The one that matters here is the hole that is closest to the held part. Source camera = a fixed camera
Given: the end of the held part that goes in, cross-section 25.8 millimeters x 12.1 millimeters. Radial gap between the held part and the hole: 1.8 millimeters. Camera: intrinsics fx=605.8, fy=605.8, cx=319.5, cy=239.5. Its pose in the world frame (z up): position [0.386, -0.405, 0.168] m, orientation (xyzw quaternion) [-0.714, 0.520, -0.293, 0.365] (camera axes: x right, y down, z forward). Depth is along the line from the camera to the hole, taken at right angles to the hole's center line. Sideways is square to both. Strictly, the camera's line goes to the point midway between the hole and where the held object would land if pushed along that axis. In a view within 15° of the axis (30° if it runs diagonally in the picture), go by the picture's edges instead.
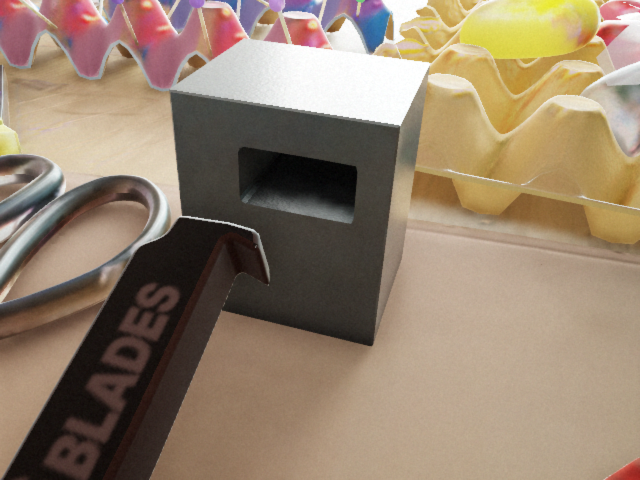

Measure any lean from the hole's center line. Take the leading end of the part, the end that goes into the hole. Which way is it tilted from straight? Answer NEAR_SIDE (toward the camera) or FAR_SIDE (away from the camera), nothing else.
NEAR_SIDE
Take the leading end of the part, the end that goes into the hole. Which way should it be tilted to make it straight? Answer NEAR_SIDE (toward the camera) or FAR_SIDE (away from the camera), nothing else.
FAR_SIDE
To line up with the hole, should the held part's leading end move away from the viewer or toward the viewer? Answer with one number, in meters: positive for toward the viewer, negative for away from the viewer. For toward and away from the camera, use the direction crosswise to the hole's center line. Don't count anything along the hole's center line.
0.0064
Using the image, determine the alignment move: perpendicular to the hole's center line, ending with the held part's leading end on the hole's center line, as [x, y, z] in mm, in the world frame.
[0.0, -9.6, 1.7]
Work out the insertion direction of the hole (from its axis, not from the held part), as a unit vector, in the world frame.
[1.00, 0.00, 0.00]
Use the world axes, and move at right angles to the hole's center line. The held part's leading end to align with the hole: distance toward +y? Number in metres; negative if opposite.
-0.0096
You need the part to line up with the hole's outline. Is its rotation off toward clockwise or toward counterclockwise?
It's off toward counterclockwise.
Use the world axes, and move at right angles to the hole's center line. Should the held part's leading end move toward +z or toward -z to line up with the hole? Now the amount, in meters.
0.0017 m +z
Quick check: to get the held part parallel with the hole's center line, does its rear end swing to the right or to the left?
left
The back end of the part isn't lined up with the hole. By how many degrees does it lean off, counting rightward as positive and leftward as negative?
+9.8°
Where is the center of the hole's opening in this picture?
(295, 185)
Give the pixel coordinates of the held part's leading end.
(217, 235)
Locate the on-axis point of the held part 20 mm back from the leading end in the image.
(180, 310)
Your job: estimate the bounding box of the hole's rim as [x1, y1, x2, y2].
[237, 145, 358, 224]
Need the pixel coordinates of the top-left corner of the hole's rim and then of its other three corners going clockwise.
(237, 145), (358, 166), (353, 224), (239, 202)
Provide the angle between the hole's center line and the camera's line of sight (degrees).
33.8
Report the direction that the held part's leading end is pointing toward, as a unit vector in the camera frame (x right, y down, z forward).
[0.24, -0.72, 0.65]
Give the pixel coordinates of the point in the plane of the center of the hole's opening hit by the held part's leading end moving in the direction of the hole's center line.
(258, 184)
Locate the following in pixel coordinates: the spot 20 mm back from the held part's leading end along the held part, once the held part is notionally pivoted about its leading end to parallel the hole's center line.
(172, 291)
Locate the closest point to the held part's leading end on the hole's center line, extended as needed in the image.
(259, 237)
